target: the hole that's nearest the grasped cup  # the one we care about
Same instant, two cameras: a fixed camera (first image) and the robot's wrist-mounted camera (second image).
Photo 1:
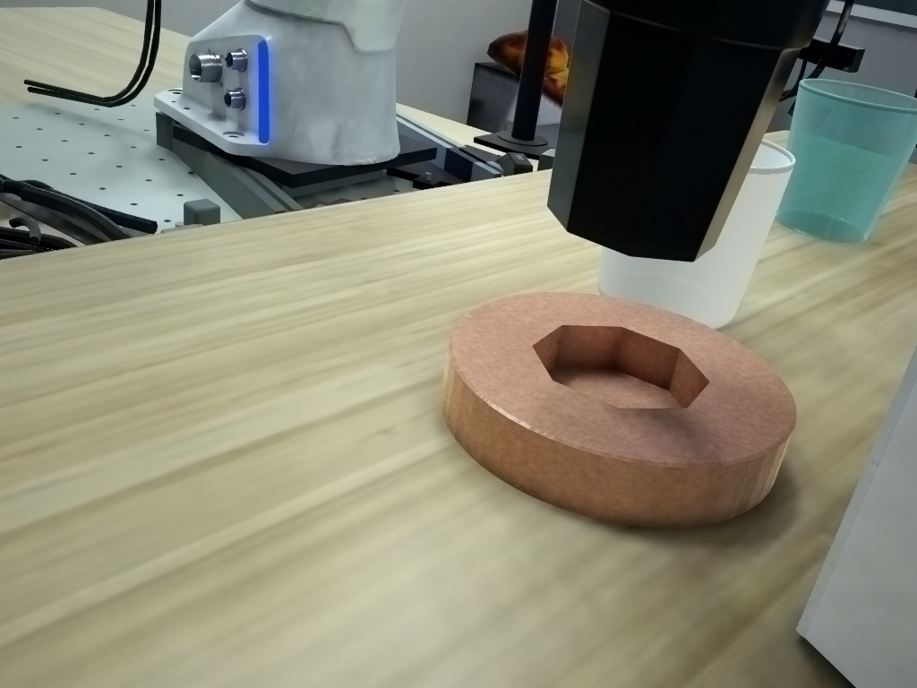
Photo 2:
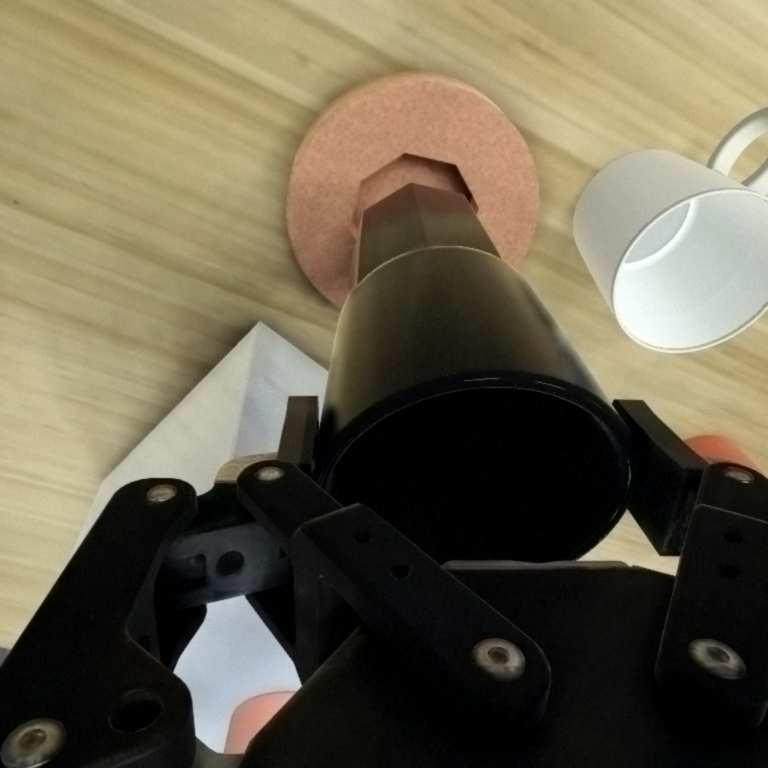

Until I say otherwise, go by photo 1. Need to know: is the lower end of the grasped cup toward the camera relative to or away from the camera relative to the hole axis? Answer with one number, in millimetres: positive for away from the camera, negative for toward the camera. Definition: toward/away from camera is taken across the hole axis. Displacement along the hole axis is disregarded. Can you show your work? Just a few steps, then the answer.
Photo 1: leading end at (629, 226), hole at (620, 363)
Photo 2: leading end at (418, 247), hole at (413, 219)
Let g be the gap along the axis, d the offset away from photo 1's camera, and s the offset to the right in photo 1
s ≈ -7.5 mm
In photo 1 it looks 42.4 mm out along the axis: 0.9 g + 0.44 d + 0.01 s = 42.4
In photo 2 it looks -1.0 mm across the axis (right is positive): 0.98 d - 0.2 s = -1.0
Solving: g = 48.4 mm, d = -2.6 mm
Final answer: -2.6
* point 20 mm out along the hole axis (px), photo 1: (633, 310)
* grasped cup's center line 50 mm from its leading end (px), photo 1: (677, 65)
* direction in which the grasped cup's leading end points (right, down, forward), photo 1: [-0.18, 0.86, 0.47]
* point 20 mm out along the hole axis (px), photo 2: (418, 236)
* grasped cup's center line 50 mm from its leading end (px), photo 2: (433, 316)
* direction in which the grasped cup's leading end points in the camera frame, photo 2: [-0.06, -0.63, 0.78]
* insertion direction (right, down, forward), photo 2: [-0.06, -0.59, 0.81]
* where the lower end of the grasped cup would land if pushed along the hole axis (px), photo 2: (407, 203)
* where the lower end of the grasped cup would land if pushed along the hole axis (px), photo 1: (597, 361)
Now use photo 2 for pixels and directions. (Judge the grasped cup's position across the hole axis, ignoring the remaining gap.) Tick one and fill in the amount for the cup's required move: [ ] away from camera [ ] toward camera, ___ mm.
Away from camera, 7.8 mm
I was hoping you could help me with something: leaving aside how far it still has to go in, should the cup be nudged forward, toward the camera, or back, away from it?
back
